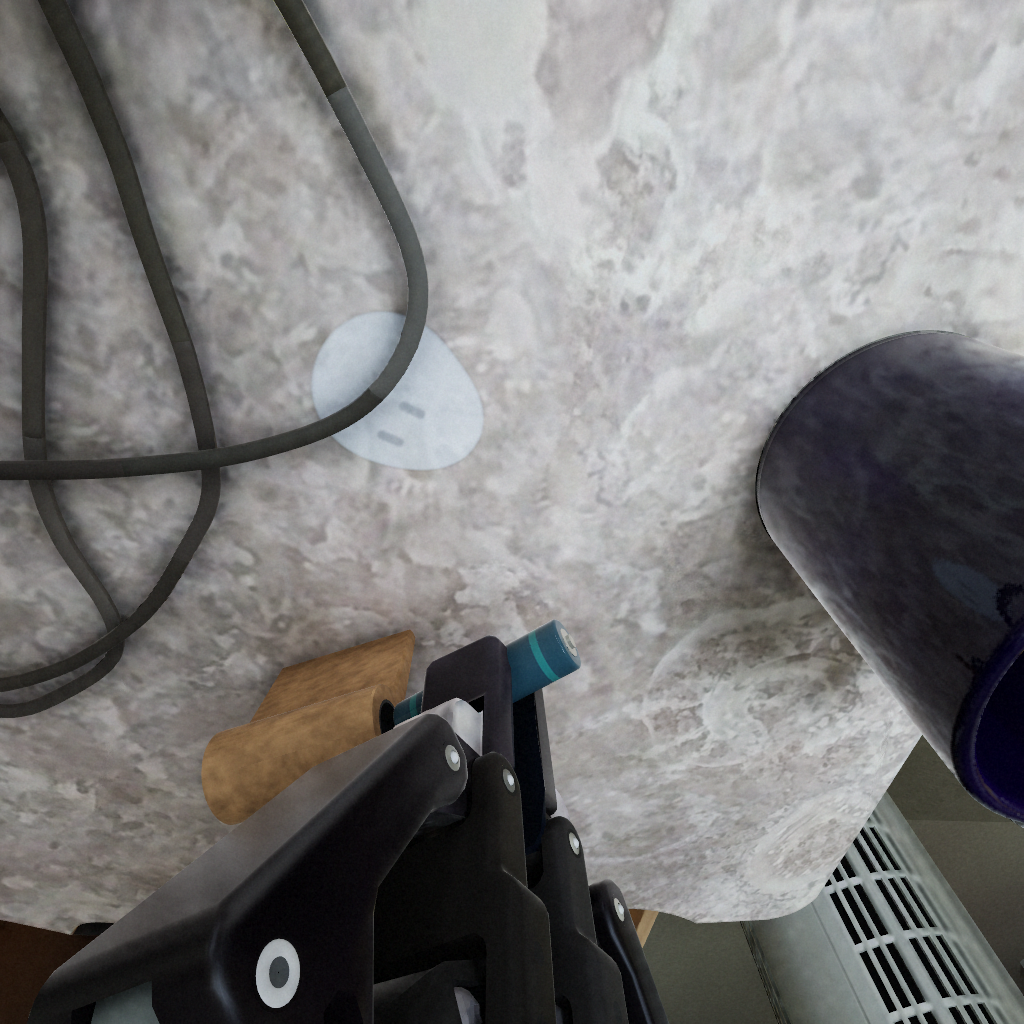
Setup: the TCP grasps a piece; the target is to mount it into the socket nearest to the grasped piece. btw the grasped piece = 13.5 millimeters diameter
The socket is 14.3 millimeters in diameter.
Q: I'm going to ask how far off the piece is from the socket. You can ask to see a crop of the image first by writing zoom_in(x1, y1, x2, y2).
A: zoom_in(340, 570, 650, 880)
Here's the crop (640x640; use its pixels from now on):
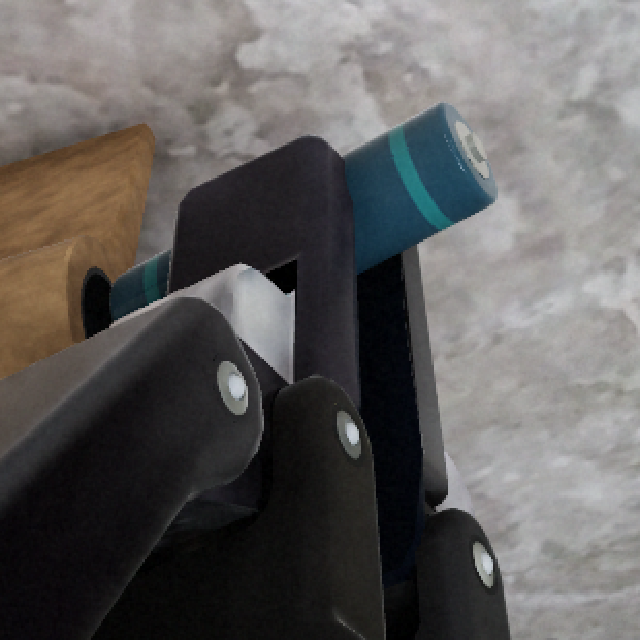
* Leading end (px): [138, 326]
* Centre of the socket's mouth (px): [106, 328]
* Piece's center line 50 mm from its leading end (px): [476, 147]
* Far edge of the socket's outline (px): [125, 323]
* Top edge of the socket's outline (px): [94, 273]
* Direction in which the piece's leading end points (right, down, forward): [-0.84, 0.50, 0.20]
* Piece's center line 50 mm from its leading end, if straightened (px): [514, 217]
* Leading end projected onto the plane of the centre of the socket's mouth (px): [100, 337]
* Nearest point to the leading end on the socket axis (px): [143, 318]
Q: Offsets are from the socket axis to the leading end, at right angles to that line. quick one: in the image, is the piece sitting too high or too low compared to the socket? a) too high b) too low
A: b
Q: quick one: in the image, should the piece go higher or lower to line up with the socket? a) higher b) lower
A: a
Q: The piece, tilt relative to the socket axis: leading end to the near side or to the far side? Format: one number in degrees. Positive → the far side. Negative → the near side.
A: 10
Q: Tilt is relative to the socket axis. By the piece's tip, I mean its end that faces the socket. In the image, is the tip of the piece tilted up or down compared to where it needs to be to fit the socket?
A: down
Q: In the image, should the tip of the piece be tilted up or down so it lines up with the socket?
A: up
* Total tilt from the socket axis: 14°
